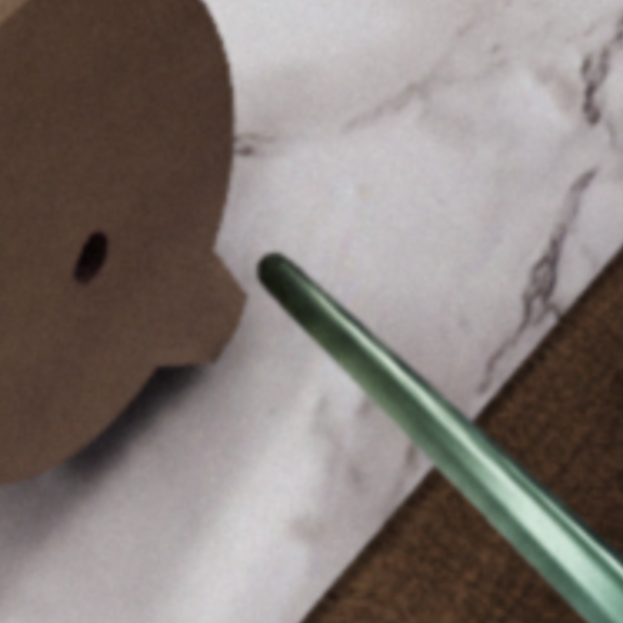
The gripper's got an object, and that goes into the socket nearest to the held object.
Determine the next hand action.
Swing the object's back end 14.3° toward the top of the picture and 5.9° further from the camera, pivoting on its leading end. Shift the object 6.6 mm toward the bottom of the picture and 3.1 mm further from the camera. Then guide it straight in.
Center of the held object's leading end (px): x=262, y=260
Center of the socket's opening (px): x=92, y=258
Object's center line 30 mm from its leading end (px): x=531, y=516
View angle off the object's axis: 63.3°
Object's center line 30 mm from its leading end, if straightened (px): x=591, y=437
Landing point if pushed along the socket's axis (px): x=105, y=175
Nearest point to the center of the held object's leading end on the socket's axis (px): x=239, y=339
